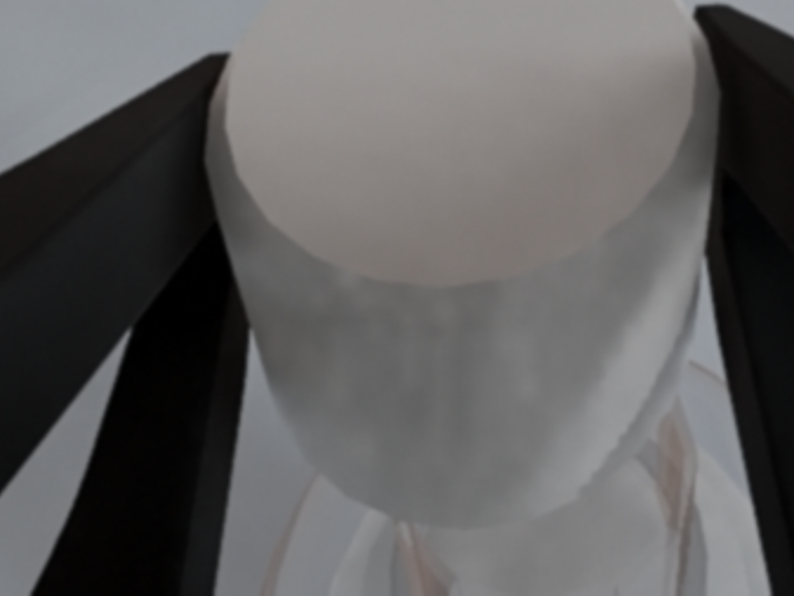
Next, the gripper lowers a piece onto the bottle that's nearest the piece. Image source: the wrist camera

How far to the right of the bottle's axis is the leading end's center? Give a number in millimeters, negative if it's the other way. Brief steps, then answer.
Leading end at (480, 299), bottle at (539, 450)
Gap along the axis ≈ 34.5 mm
Pushed straight on, it lands at (502, 486)
Its miss has a component of 39.9 px to the left
Scale that way ≈ 9.83 px/mm
Offset = 39.9 / 9.83 = 4.1 mm
Final answer: -4.1
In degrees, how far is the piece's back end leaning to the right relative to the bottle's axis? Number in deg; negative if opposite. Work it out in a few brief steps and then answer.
Leading end at (480, 299)
20 mm back along its center line: (467, 154)
If it were straight, that would be at (462, 151)
The difference has a component of 4.3 px to the right
At about 13.65 px/mm, that's 4.3 / 13.65 = 0.3 mm
Its back end leans asin(0.3 / 20) = 1° that way, so its leading end points to the left
Final answer: 1
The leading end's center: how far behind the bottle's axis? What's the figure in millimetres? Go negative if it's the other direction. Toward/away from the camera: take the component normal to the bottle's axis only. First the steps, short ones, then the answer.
Leading end at (480, 299), bottle at (539, 450)
Gap along the axis ≈ 34.5 mm
Pushed straight on, it lands at (502, 486)
Its miss has a component of 31.7 px toward the viewer
Scale that way ≈ 9.59 px/mm
Offset = 31.7 / 9.59 = 3.3 mm
Final answer: -3.3
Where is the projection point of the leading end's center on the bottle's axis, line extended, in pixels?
(525, 260)
